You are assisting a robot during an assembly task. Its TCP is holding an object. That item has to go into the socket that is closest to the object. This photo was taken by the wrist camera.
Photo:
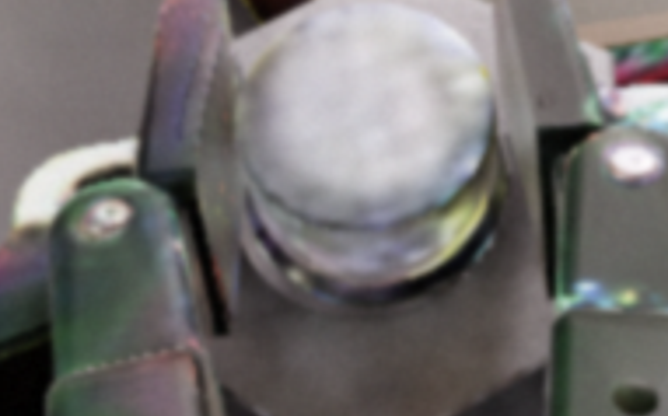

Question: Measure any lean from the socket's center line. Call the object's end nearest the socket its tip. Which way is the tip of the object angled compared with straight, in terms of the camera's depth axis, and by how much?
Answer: Away from the camera, 3.1°

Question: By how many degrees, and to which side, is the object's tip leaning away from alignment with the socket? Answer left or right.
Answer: 4.4 degrees, left

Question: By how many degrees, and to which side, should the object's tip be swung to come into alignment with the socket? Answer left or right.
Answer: 4.4 degrees, right

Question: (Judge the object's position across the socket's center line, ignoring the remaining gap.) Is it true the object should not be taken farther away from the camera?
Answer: No

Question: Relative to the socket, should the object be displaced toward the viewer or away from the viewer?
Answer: Away from the viewer

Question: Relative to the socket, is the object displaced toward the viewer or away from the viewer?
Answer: Toward the viewer
